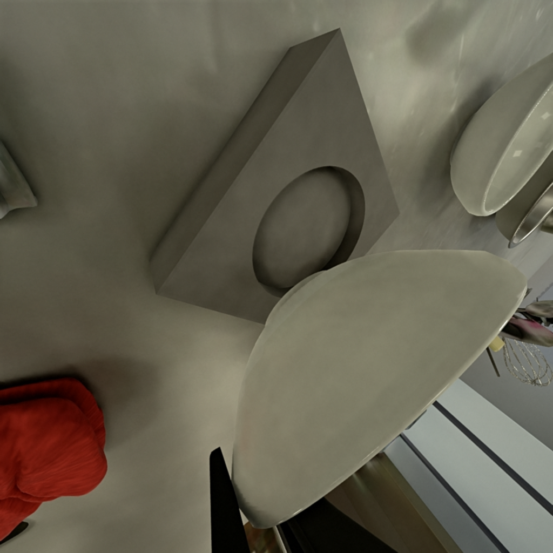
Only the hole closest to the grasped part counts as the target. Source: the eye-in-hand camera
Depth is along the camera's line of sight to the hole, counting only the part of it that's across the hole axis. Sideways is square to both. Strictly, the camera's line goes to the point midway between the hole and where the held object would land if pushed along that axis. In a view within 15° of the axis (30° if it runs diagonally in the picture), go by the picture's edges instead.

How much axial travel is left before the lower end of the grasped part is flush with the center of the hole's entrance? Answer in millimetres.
24.0 mm

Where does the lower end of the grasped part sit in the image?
[302, 305]

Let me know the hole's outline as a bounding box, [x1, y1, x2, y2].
[252, 166, 365, 298]

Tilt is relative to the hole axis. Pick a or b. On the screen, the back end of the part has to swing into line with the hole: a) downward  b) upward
b

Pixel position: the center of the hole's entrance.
[314, 242]

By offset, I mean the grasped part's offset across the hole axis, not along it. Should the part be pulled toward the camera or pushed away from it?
pushed

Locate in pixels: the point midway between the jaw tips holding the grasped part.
[234, 448]

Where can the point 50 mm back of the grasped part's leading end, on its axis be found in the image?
[380, 391]

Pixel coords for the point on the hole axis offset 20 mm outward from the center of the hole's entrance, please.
[338, 258]

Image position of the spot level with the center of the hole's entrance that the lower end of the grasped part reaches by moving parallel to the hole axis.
[279, 281]

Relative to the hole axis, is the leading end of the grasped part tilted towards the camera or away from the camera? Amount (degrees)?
Towards, 11°

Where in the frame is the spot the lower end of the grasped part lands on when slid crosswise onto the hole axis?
[343, 261]

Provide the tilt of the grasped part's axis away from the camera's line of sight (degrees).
69°
